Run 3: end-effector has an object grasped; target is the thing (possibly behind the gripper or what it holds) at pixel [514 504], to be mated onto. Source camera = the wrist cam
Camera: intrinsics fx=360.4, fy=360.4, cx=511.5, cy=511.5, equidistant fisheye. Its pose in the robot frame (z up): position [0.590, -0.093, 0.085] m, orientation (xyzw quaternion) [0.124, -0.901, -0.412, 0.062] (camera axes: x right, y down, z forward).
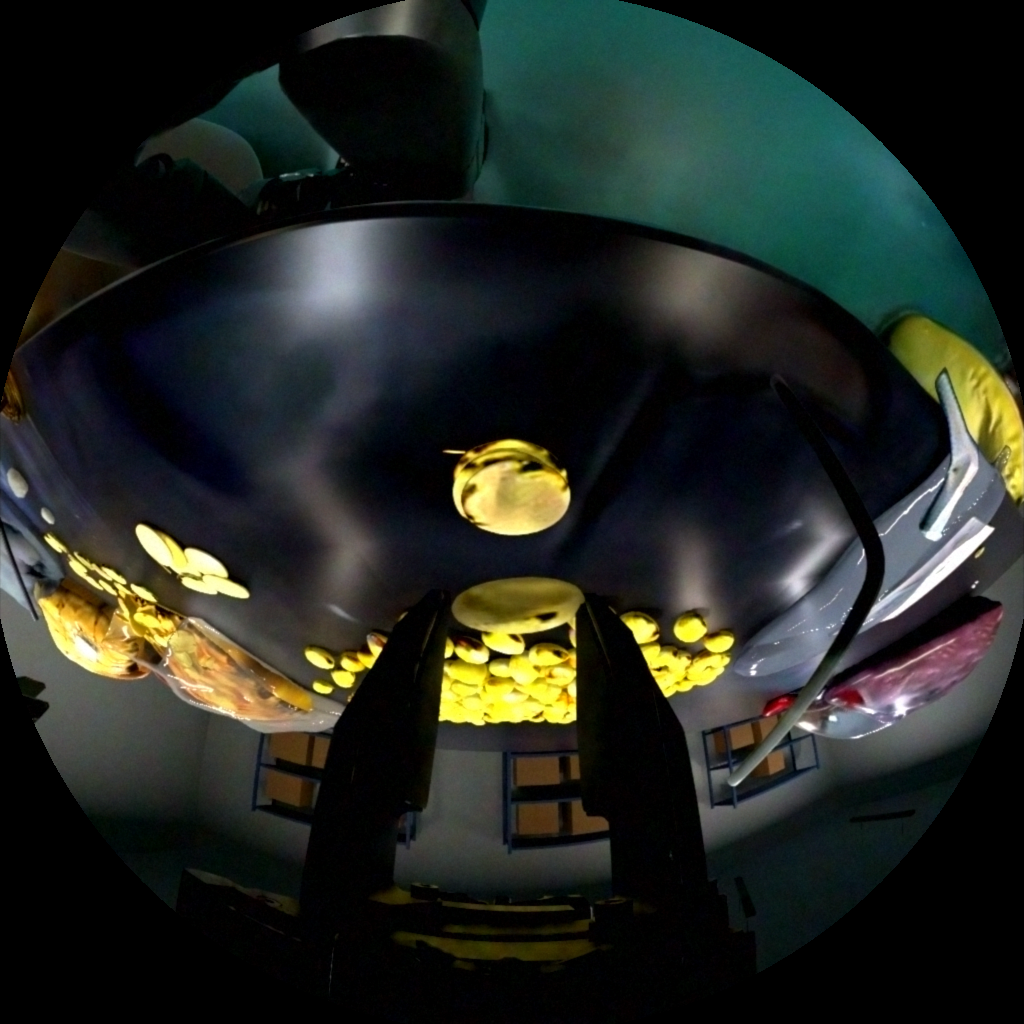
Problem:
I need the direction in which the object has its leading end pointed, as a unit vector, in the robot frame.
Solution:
[0.07, -0.05, -1.00]

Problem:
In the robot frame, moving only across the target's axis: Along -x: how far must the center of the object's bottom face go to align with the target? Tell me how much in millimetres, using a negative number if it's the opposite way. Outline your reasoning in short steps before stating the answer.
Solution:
Move right ≈ -0.4 mm, along [-0.96, -0.29, 0.00]
Move to the far side ≈ 0.4 mm, along [-0.29, 0.96, 0.00]
x: -0.4 × -0.96 + 0.4 × -0.29 = 0.3 mm
So: -0.3

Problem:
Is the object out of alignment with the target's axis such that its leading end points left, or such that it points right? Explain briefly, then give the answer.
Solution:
Leading end at [517, 602]
10 mm back along its center line: [520, 640]
If it were straight, that would be at [518, 639]
The difference has a component of 2.1 px right
At about 4.21 px/mm, that's 2.1 / 4.21 = 0.5 mm
Its back end leans asin(0.5 / 10) = 3° that way, so its leading end points left
So: left

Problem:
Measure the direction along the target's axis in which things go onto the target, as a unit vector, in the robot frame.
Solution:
[0.00, 0.00, -1.00]

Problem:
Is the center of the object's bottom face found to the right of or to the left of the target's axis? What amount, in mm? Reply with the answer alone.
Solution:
right, 0.4 mm

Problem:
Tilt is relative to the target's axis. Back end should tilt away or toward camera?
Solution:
toward
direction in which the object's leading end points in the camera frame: [-0.06, -0.80, 0.60]
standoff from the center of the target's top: 33.4 mm
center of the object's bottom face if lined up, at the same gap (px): [516, 603]
